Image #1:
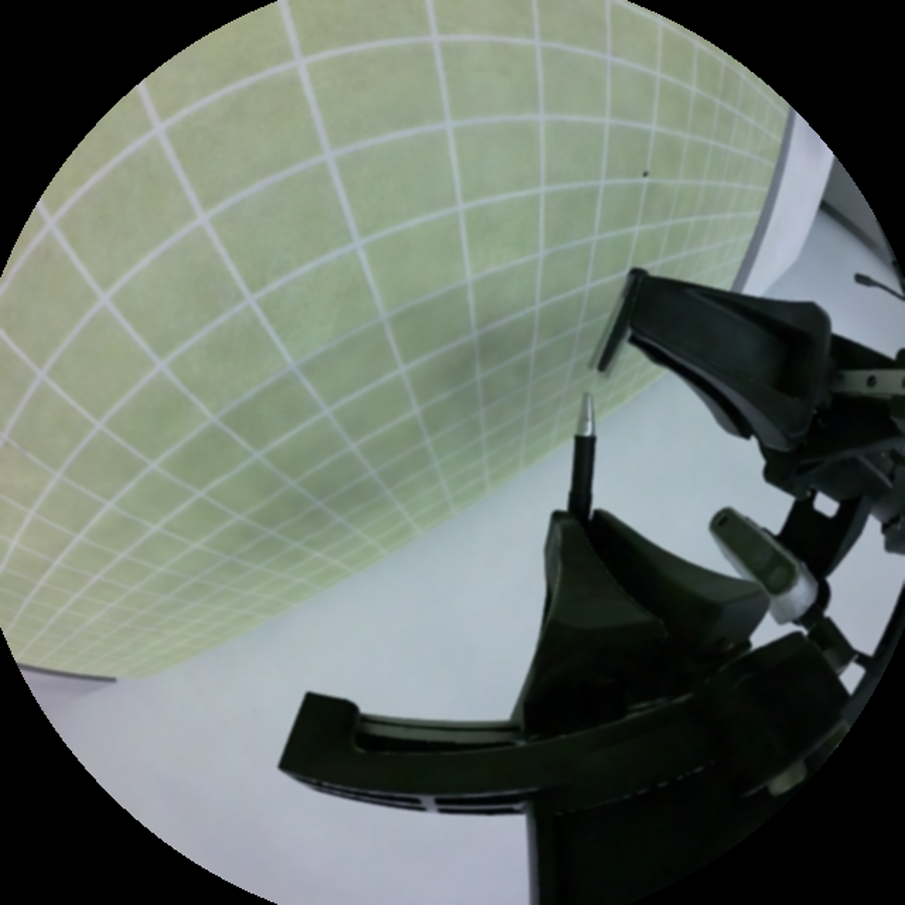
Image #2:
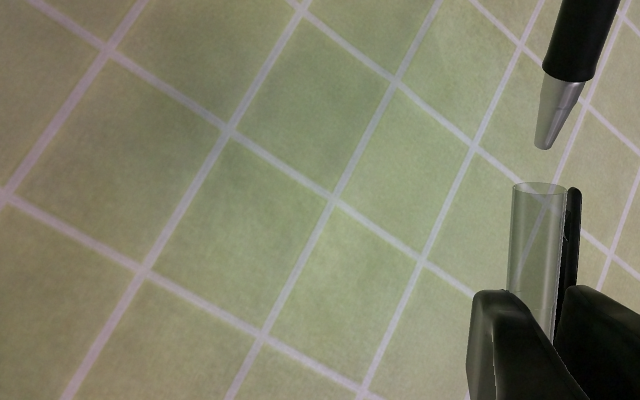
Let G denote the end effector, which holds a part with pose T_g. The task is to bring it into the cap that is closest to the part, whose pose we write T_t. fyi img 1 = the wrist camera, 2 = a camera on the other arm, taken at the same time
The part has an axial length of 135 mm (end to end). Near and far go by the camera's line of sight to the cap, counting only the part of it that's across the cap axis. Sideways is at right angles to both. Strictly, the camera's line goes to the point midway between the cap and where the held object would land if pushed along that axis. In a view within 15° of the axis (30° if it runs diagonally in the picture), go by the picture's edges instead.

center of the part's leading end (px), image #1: (587, 392)
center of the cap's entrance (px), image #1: (597, 373)
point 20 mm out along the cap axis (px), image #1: (573, 422)
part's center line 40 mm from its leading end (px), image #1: (580, 501)
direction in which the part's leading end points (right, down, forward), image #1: [0.02, -0.99, -0.14]
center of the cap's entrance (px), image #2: (539, 188)
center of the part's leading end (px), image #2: (542, 145)
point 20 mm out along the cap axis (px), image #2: (548, 80)
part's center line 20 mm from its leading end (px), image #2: (576, 45)
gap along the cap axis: 8.0 mm
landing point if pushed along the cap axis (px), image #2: (538, 187)
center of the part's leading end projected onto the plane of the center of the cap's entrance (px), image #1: (596, 372)
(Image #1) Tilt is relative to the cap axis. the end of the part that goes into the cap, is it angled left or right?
left
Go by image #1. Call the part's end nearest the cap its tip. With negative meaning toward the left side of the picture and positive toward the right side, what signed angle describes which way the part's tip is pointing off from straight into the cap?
-25°
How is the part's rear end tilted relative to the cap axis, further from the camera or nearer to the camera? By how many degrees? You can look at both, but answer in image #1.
nearer, 1°
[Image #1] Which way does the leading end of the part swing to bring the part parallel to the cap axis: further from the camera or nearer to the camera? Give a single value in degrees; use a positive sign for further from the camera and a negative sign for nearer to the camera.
-1
